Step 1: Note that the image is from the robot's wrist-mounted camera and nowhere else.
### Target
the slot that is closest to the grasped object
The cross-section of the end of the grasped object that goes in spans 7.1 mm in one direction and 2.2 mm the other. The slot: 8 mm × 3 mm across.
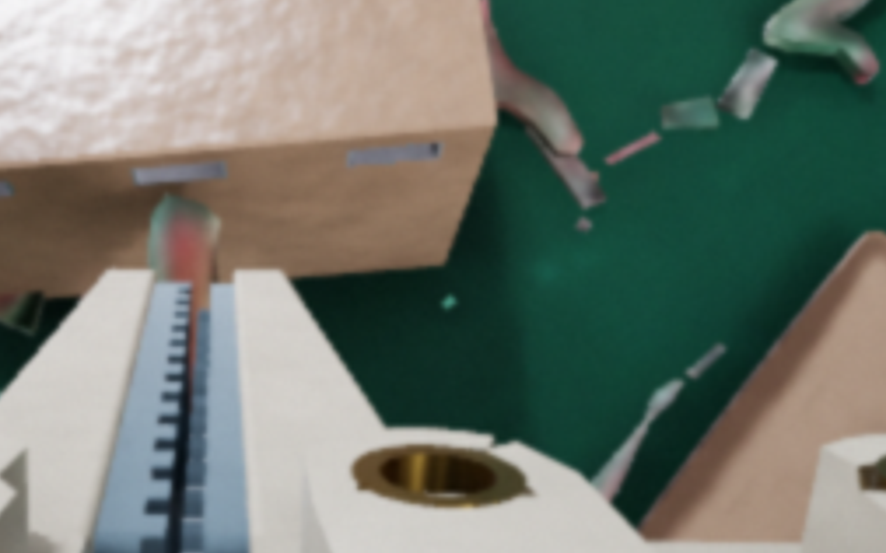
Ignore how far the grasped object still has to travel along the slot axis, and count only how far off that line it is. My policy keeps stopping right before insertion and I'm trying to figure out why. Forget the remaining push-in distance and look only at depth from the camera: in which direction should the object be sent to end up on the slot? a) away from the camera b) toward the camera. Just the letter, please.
b
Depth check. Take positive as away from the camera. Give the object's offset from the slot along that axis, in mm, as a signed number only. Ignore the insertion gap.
+2
